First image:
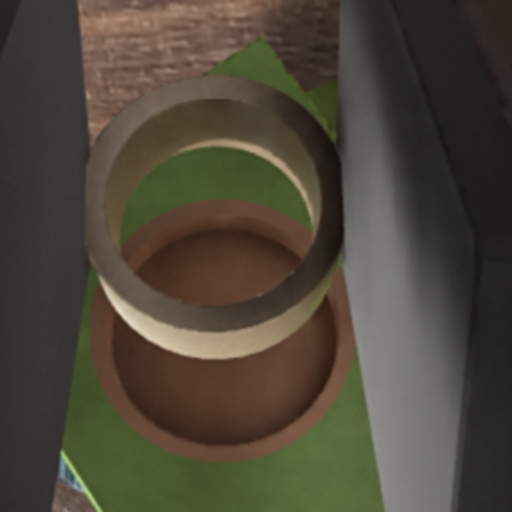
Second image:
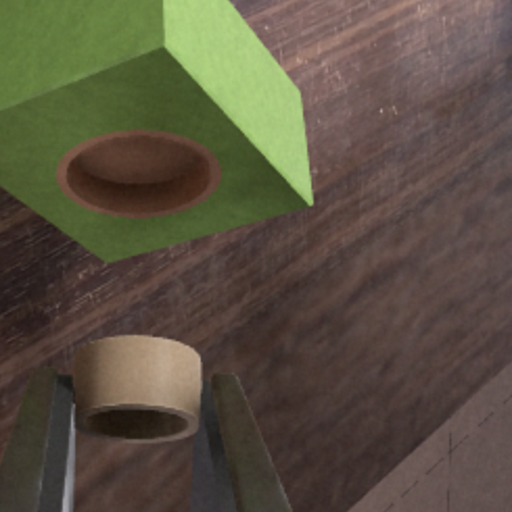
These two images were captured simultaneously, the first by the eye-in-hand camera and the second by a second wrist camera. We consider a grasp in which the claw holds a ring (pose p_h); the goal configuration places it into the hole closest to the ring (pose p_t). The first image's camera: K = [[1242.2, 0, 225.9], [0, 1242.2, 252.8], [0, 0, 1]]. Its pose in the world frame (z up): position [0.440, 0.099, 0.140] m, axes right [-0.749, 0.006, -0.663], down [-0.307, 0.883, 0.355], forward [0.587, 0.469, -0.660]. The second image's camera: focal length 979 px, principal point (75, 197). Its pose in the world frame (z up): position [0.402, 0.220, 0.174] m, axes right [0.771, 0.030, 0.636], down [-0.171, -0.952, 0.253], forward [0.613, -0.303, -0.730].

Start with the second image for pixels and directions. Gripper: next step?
It's lined up and straight, so guide it straight in.
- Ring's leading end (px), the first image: (216, 238)
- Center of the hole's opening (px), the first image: (222, 327)
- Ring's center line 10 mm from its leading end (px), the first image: (213, 203)
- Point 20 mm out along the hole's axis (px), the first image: (216, 290)
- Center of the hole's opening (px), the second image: (138, 177)
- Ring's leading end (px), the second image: (136, 358)
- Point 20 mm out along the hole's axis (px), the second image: (139, 277)
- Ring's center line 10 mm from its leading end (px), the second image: (136, 419)
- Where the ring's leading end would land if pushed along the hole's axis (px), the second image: (135, 181)
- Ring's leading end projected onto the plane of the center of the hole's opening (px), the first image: (226, 313)
